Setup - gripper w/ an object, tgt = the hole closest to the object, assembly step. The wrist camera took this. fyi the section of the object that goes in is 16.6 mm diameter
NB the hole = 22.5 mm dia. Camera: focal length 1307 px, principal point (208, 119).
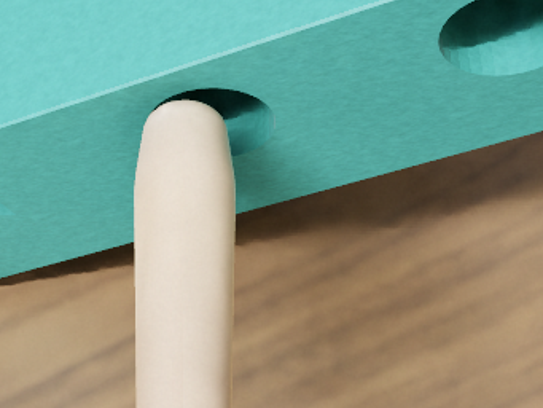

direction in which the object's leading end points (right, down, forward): [-0.01, -0.80, 0.60]
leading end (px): (185, 116)
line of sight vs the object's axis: 53 degrees
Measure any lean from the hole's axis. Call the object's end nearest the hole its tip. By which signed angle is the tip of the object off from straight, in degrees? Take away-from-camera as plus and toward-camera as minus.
+3°
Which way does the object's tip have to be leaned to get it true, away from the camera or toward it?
Toward
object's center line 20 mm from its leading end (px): (184, 215)
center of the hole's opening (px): (211, 124)
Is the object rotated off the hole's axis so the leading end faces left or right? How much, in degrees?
0 degrees
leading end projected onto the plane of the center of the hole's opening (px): (185, 107)
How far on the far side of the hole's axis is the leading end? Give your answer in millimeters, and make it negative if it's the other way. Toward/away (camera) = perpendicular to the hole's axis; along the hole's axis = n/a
-5.5
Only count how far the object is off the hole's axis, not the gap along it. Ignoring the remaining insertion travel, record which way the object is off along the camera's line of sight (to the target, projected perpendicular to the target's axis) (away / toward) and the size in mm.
Toward, 5.5 mm
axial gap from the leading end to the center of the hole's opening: 1.9 mm
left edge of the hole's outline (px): (147, 125)
